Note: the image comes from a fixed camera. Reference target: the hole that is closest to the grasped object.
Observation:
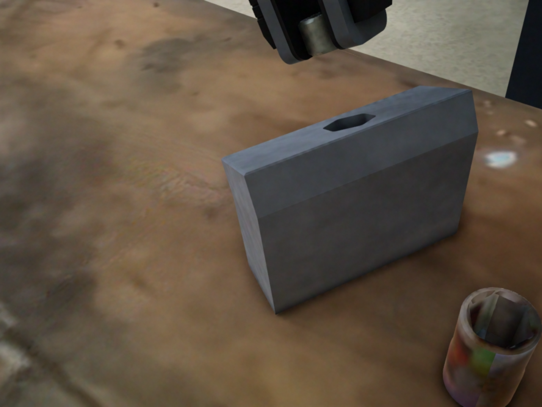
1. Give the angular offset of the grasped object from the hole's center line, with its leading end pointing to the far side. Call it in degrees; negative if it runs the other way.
2
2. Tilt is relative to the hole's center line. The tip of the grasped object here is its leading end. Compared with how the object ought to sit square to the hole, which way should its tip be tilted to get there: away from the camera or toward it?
Toward it
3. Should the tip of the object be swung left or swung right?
It should be swung left.
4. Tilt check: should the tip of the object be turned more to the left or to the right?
left
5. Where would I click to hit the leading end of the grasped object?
(334, 46)
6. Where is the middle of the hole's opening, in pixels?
(349, 122)
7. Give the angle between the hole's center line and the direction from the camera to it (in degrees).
77°
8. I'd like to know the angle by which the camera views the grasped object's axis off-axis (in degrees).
83°
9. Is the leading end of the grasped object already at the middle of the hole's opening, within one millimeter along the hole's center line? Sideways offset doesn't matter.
No
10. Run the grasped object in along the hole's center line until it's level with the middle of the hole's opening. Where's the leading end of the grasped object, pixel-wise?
(351, 120)
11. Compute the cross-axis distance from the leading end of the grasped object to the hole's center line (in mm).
2 mm
